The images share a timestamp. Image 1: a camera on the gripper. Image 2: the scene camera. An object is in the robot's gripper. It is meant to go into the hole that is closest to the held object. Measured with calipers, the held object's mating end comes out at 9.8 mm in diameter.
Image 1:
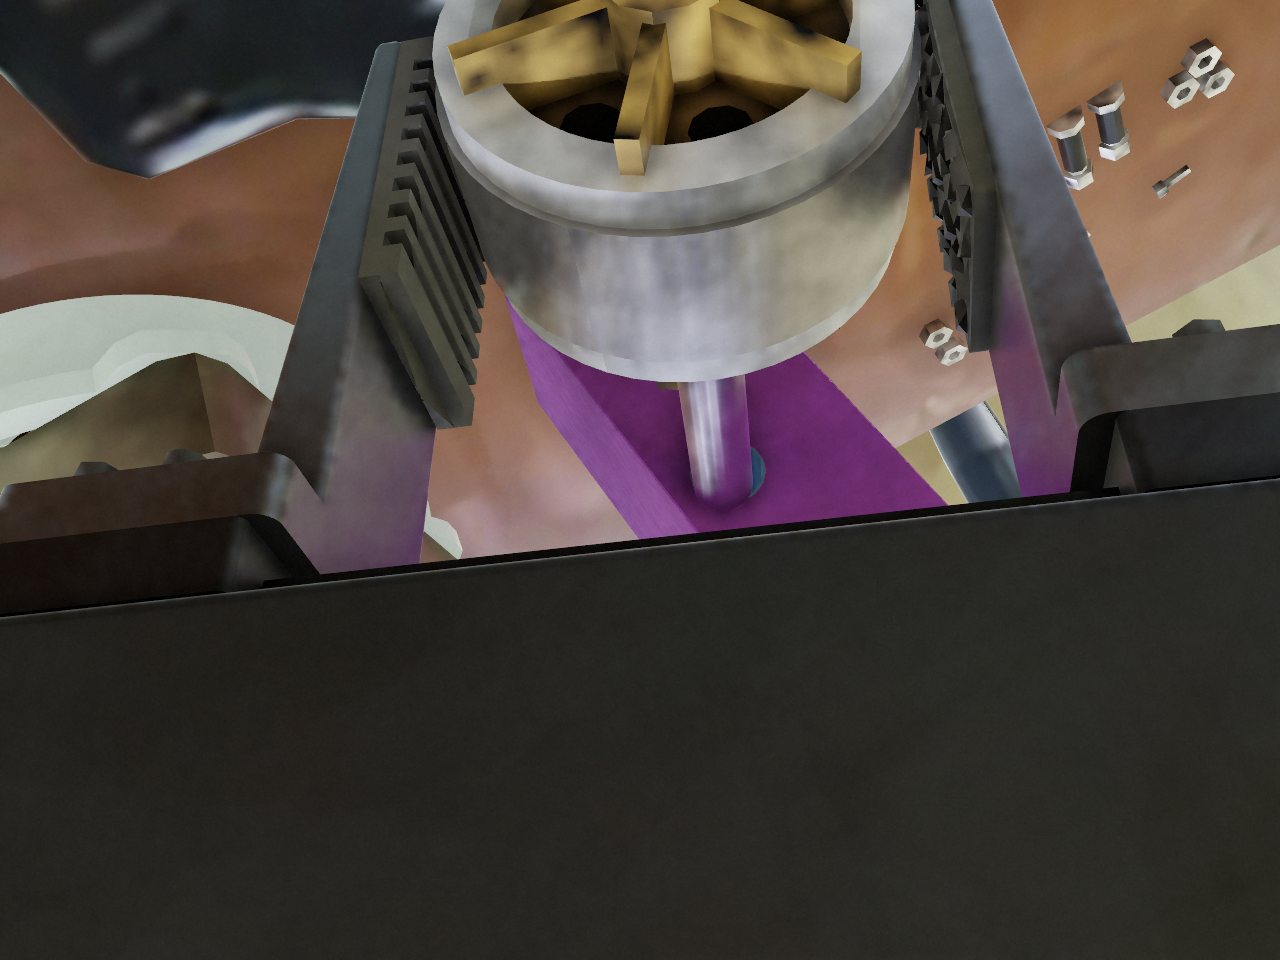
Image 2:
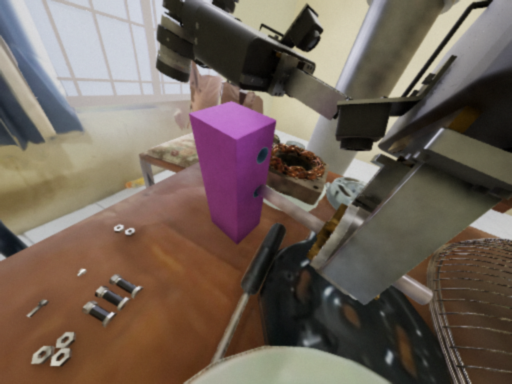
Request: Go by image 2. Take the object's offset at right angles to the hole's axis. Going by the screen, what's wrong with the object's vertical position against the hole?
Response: It's high
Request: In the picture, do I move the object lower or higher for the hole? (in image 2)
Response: Move it lower in the picture.
